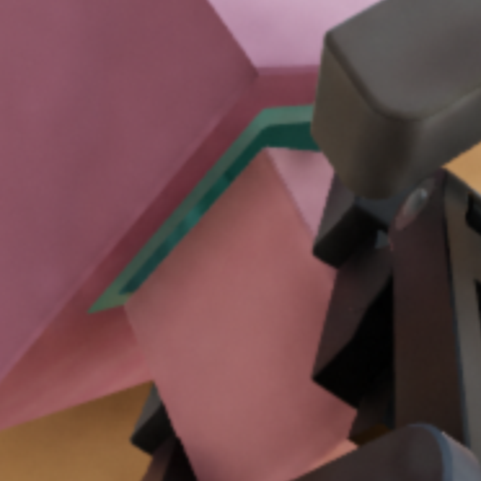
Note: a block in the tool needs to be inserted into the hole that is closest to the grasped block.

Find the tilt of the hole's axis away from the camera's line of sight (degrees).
71.6
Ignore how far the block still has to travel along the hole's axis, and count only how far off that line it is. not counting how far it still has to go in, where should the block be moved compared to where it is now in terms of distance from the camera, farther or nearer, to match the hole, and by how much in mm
farther, 2 mm
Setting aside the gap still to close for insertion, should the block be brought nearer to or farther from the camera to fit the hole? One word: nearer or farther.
farther
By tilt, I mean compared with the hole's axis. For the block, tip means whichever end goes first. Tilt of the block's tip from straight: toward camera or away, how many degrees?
Away, 8.6°
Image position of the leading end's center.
(281, 231)
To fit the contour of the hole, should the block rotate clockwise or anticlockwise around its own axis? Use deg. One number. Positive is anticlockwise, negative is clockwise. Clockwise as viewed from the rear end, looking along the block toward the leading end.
0.4
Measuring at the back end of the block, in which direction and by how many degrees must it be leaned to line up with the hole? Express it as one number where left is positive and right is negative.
-5.6°
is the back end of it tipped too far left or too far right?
left
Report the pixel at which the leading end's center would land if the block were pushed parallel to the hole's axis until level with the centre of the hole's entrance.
(261, 201)
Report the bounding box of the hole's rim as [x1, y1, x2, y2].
[115, 110, 423, 295]
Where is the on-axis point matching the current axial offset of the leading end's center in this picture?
(293, 230)
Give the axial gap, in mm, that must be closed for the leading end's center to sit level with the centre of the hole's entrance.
5 mm
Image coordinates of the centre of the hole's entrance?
(273, 200)
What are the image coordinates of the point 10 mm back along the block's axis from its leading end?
(316, 300)
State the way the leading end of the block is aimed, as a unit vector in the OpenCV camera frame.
[-0.41, -0.77, 0.49]
